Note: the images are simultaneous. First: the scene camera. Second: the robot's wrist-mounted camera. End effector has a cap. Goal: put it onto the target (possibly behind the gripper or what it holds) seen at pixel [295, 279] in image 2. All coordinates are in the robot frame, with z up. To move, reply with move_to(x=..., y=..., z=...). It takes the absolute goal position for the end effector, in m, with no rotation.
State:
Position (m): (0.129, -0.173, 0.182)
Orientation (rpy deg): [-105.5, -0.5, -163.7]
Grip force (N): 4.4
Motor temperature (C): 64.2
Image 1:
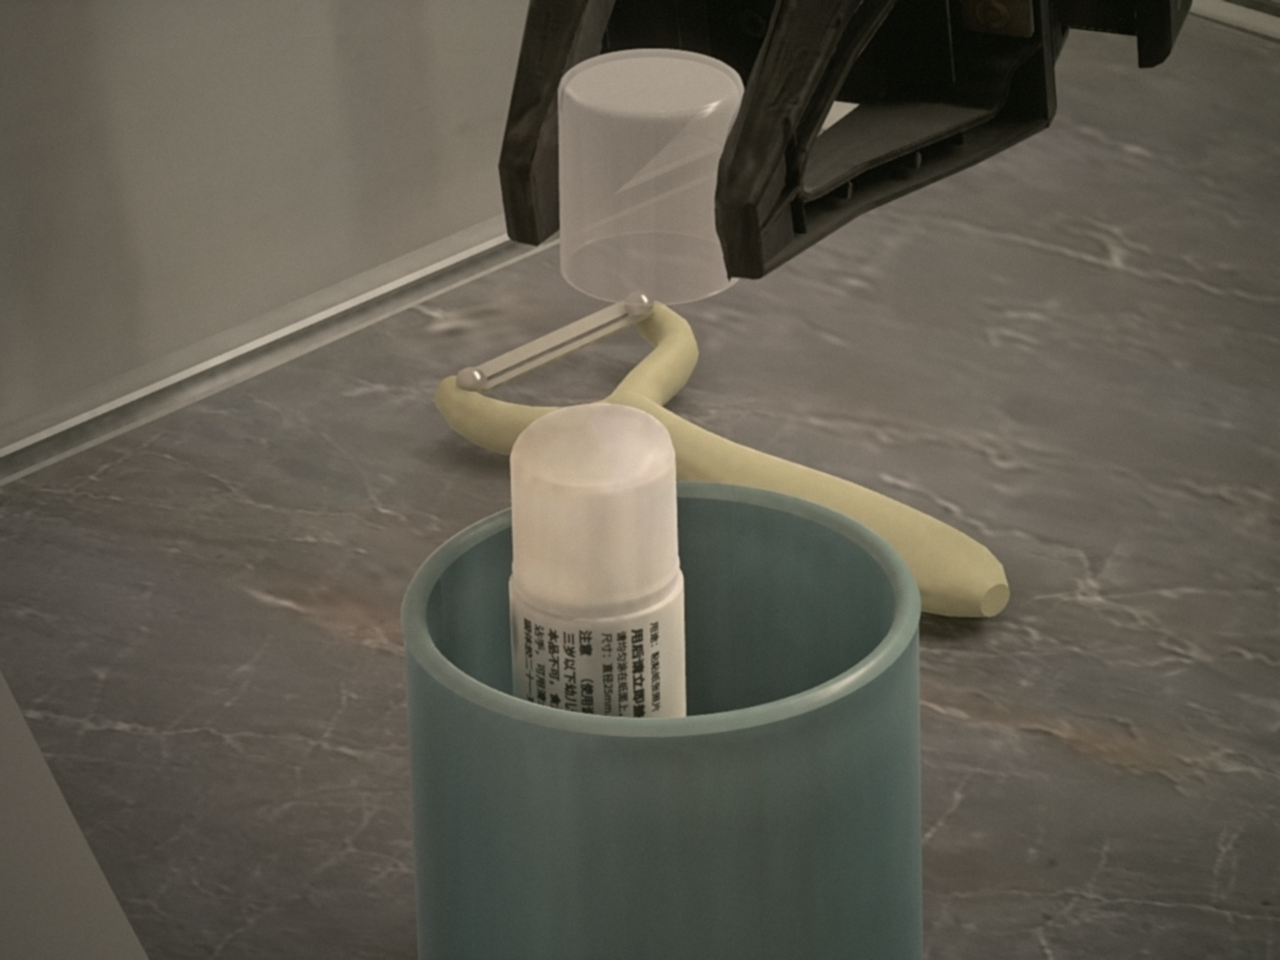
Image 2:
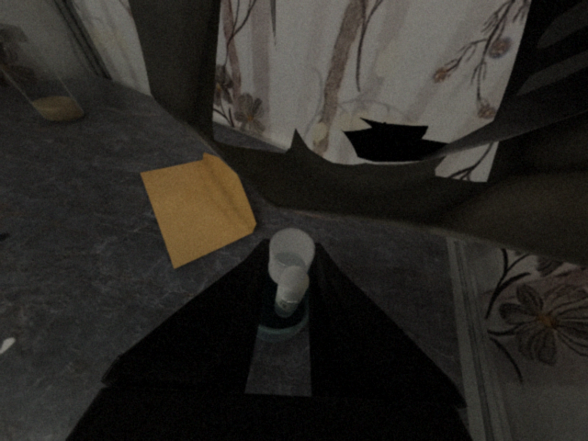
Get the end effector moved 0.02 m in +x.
move_to(x=0.149, y=-0.173, z=0.182)
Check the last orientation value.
[-105.5, -0.5, -163.7]
